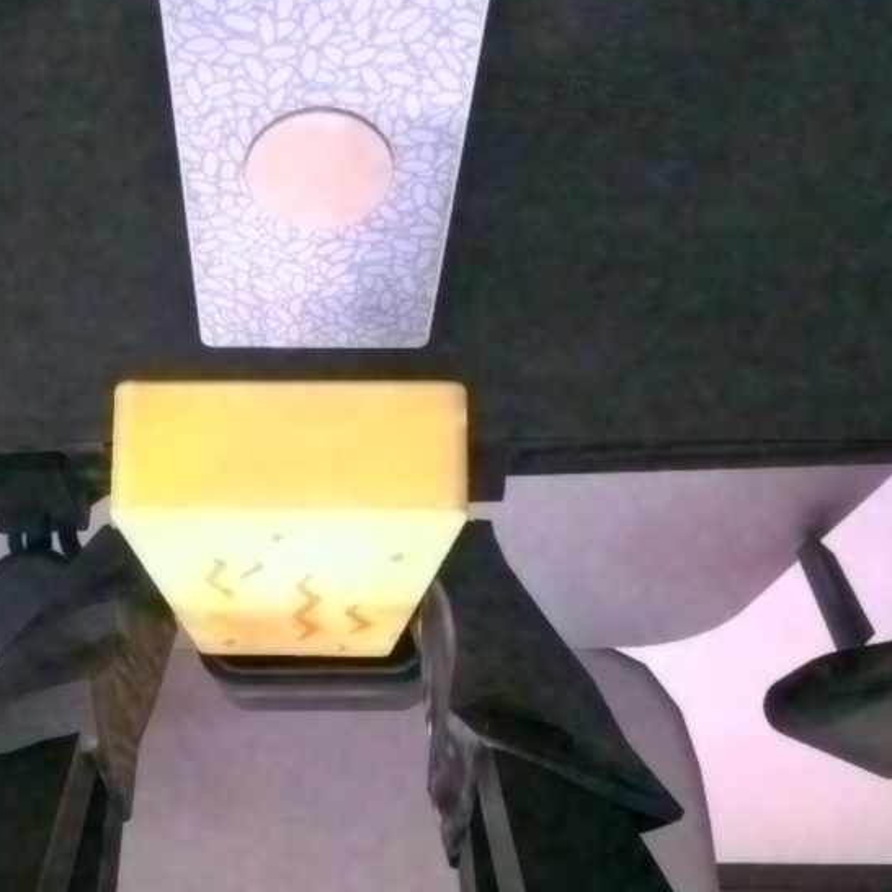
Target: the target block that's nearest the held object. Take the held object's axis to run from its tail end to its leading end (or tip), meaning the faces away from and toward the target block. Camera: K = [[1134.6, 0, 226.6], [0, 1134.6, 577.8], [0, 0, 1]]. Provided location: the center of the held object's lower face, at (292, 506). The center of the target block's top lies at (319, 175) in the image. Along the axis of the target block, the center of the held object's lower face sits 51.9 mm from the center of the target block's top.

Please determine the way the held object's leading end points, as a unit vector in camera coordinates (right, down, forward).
[0.02, -0.98, 0.19]

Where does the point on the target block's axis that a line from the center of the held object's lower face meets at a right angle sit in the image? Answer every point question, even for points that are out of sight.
(315, 523)

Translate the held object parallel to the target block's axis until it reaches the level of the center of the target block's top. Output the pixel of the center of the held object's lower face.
(300, 154)

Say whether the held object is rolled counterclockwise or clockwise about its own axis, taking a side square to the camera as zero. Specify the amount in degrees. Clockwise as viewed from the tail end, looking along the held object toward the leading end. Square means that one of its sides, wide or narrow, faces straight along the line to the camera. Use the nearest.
counterclockwise, 1°

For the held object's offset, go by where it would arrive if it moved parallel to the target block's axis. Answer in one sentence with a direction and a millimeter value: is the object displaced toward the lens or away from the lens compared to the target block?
It is displaced 3.3 mm toward the lens.

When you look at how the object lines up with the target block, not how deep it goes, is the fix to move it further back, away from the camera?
Yes

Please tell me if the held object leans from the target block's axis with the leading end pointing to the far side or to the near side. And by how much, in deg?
near side, 18°

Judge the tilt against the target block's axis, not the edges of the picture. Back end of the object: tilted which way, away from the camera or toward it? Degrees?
Away from the camera, 18°
